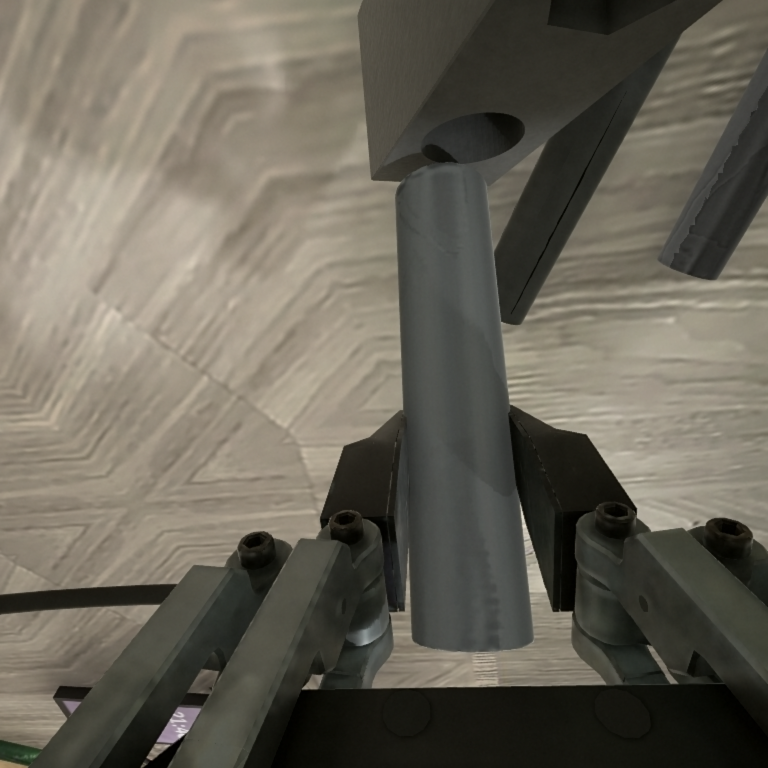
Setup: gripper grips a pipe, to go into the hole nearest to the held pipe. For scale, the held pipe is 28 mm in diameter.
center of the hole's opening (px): (471, 140)
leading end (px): (440, 194)
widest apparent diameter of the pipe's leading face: 92 px
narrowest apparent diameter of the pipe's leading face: 60 px
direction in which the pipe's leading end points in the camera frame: [-0.03, -0.95, 0.30]
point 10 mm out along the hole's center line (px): (474, 176)
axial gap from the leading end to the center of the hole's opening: 10.2 mm
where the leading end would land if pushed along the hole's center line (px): (437, 161)
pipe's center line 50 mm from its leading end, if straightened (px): (453, 356)
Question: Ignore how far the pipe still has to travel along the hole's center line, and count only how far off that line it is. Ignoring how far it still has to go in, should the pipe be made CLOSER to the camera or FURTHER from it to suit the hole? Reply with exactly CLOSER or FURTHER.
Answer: CLOSER
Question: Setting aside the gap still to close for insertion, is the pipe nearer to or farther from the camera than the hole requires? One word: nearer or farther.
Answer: farther
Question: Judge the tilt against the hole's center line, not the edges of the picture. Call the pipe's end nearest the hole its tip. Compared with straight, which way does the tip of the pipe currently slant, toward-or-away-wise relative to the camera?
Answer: Away from the camera
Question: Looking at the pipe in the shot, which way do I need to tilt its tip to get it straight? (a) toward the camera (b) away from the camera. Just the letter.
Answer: a
